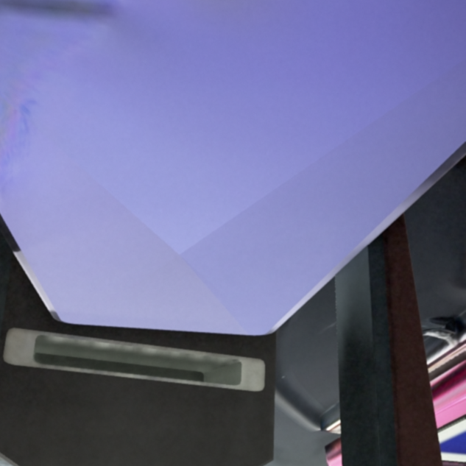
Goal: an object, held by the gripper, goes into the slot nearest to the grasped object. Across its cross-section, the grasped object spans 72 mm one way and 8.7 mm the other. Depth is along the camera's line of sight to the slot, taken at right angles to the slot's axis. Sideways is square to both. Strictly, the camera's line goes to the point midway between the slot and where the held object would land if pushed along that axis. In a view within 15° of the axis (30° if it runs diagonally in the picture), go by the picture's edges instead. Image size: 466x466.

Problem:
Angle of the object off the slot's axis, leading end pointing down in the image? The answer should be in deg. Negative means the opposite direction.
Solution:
9

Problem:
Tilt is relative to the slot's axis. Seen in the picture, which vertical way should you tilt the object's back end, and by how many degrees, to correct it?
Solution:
Down, 9°

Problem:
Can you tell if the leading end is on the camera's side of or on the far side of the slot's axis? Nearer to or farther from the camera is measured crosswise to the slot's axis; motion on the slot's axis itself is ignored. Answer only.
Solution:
Far side

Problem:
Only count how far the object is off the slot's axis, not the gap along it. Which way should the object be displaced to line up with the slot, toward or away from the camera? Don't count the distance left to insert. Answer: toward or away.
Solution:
toward

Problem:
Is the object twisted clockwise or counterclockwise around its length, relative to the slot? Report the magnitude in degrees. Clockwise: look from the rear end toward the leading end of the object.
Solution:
1° counterclockwise

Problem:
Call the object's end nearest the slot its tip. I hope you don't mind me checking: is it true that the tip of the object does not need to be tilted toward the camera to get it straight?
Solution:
No
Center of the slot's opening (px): [143, 361]
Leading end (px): [164, 318]
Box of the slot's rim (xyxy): [32, 334, 242, 386]
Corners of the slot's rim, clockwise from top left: [36, 334], [242, 360], [241, 386], [32, 363]
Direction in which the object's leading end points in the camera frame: [-0.07, 0.30, 0.95]
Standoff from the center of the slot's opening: 8.5 mm
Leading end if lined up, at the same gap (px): [149, 358]
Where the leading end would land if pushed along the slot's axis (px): [157, 323]
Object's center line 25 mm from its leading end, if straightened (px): [188, 301]
